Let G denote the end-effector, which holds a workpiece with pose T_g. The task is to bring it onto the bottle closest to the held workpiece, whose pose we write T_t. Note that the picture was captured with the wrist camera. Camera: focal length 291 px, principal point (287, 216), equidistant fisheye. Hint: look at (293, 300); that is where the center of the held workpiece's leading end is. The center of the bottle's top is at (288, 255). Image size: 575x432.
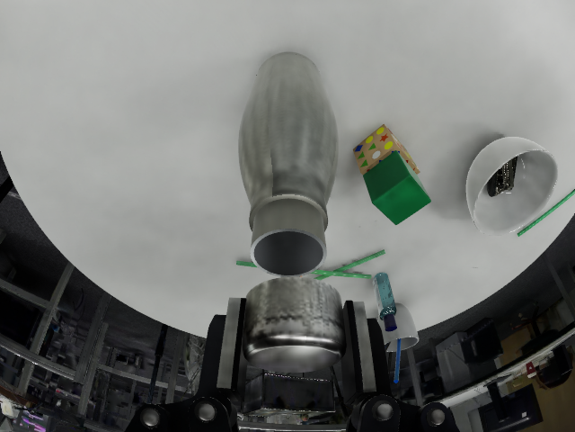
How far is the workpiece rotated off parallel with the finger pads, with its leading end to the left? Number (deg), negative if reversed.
0

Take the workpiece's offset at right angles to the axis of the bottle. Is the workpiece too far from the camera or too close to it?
Too far from the camera, by 11 mm.

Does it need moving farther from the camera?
No.

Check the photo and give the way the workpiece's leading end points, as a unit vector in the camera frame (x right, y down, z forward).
[0.00, -0.68, 0.73]

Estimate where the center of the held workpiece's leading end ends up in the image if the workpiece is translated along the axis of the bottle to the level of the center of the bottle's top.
(292, 270)

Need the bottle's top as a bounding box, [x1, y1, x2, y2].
[250, 228, 326, 277]

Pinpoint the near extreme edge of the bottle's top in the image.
(288, 228)

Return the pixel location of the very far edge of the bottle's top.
(288, 277)

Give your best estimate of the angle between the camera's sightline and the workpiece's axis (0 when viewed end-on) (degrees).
59

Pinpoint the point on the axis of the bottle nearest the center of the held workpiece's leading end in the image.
(288, 286)
